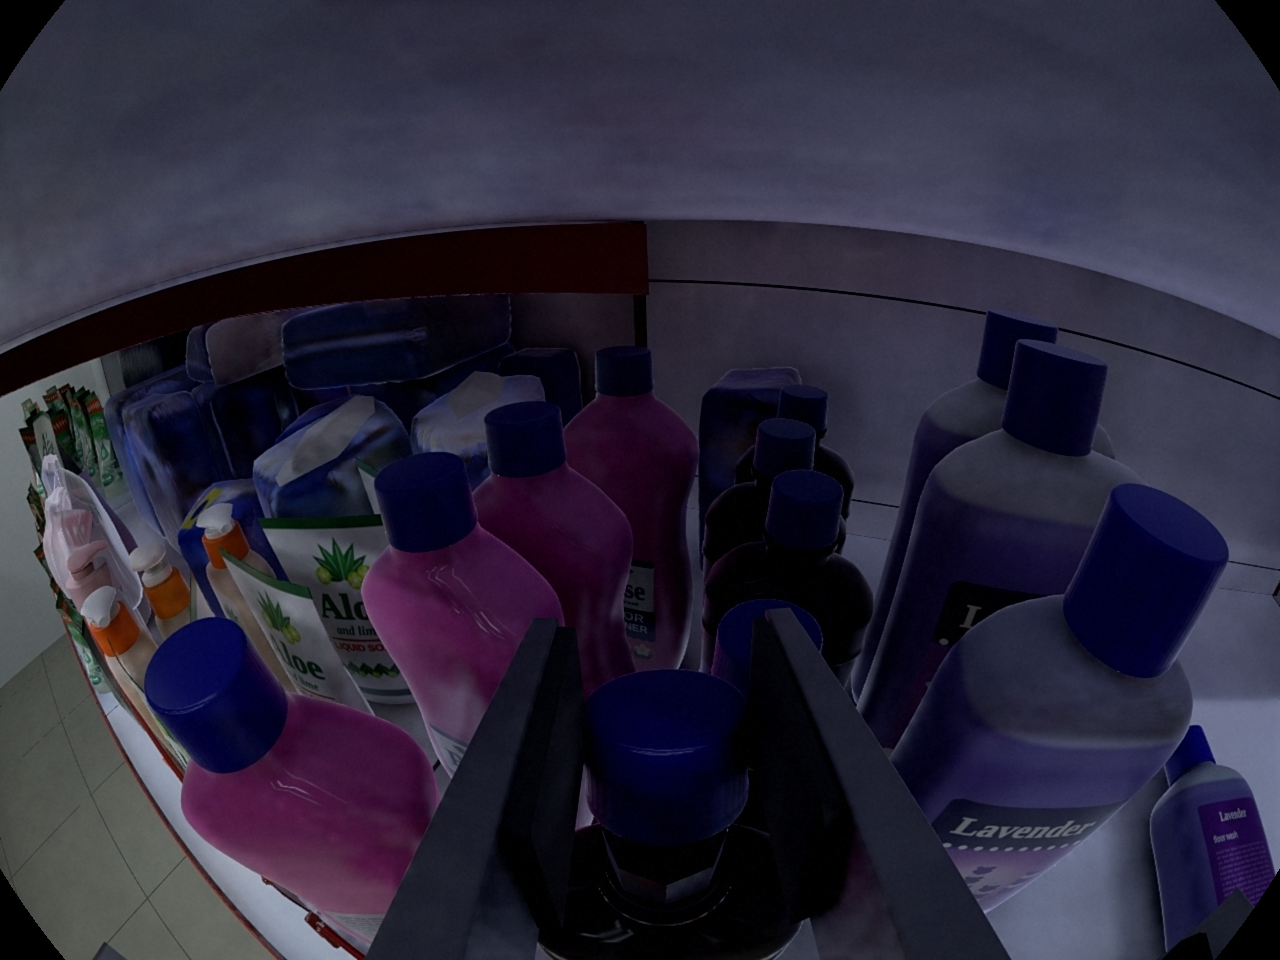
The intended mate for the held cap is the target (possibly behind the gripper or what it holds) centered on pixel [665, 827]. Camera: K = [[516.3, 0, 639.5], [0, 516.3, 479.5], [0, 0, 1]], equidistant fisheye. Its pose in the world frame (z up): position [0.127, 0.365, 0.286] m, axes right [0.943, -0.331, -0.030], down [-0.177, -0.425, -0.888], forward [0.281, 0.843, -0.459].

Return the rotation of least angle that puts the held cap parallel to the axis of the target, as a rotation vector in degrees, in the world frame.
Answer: [20, -6, 0]

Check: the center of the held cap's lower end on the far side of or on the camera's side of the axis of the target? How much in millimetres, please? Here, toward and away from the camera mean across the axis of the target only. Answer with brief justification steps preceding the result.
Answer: Leading end at [667, 790], target at [665, 827]
Gap along the axis ≈ 7.6 mm
Pushed straight on, it lands at [666, 808]
Its miss has a component of 19.3 px away from the camera
Scale that way ≈ 4.57 px/mm
Offset = 19.3 / 4.57 = 4.2 mm
Answer: Far side, 4.2 mm

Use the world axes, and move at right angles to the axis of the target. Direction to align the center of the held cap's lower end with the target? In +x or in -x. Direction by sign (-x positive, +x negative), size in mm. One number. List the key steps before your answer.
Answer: Move right ≈ -0.1 mm, along [0.93, -0.37, 0.00]
Move away from the camera ≈ -4.2 mm, along [0.37, 0.93, 0.00]
x: -0.1 × 0.93 + -4.2 × 0.37 = -1.6 mm
Answer: 1.6

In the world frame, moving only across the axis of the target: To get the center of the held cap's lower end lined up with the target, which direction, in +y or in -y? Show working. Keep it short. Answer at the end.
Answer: Move right ≈ -0.1 mm, along [0.93, -0.37, 0.00]
Move away from the camera ≈ -4.2 mm, along [0.37, 0.93, 0.00]
y: -0.1 × -0.37 + -4.2 × 0.93 = -3.9 mm
Answer: -y

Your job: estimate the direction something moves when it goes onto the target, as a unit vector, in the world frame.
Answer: [0.00, 0.00, -1.00]

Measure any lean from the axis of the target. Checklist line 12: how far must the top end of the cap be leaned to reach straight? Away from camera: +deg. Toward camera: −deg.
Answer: -21°
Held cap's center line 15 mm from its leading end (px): [665, 723]
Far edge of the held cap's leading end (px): [668, 746]
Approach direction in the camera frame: [0.03, 0.89, 0.46]
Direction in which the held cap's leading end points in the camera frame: [0.04, 0.99, 0.10]
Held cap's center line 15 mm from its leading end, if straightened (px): [667, 747]
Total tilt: 21 deg
